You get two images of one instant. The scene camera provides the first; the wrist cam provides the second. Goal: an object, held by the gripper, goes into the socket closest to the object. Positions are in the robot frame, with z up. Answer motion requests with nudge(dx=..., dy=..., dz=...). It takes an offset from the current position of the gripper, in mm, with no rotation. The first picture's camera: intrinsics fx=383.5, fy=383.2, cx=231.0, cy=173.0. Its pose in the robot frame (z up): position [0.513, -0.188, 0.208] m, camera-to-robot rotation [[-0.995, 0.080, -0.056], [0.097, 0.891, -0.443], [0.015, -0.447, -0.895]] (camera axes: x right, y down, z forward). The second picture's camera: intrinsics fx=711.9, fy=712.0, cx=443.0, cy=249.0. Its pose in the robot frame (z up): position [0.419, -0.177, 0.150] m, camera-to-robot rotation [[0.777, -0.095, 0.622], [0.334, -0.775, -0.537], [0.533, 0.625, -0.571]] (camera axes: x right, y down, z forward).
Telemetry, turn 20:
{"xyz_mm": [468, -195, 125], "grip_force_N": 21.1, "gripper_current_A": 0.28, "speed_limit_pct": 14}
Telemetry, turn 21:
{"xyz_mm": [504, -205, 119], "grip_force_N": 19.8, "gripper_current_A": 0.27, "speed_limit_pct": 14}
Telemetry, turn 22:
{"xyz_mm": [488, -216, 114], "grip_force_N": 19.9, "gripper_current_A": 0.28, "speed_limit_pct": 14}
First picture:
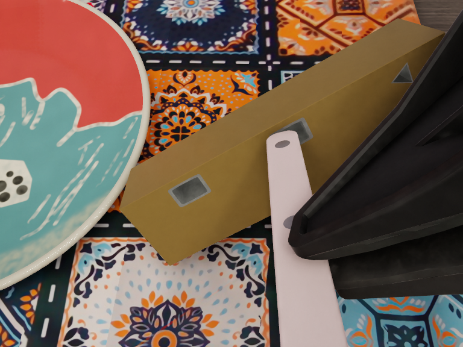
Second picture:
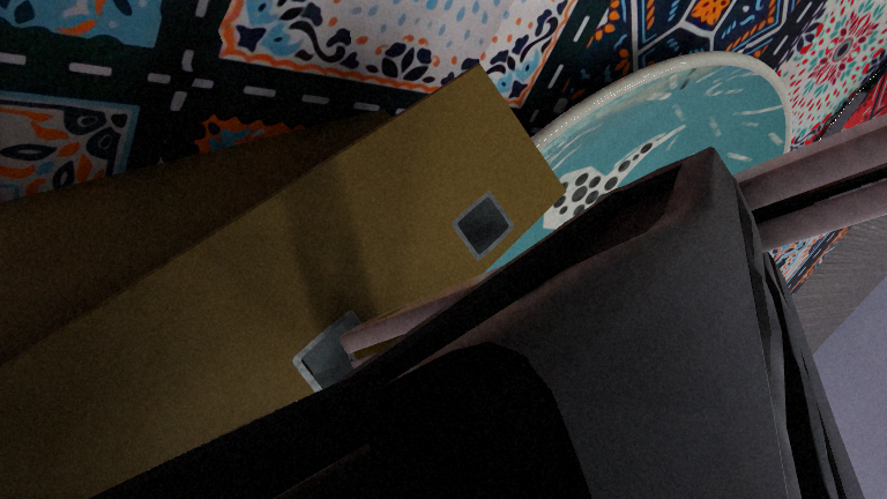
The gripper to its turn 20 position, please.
nudge(dx=-20, dy=21, dz=11)

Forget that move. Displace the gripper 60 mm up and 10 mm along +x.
nudge(dx=10, dy=0, dz=60)
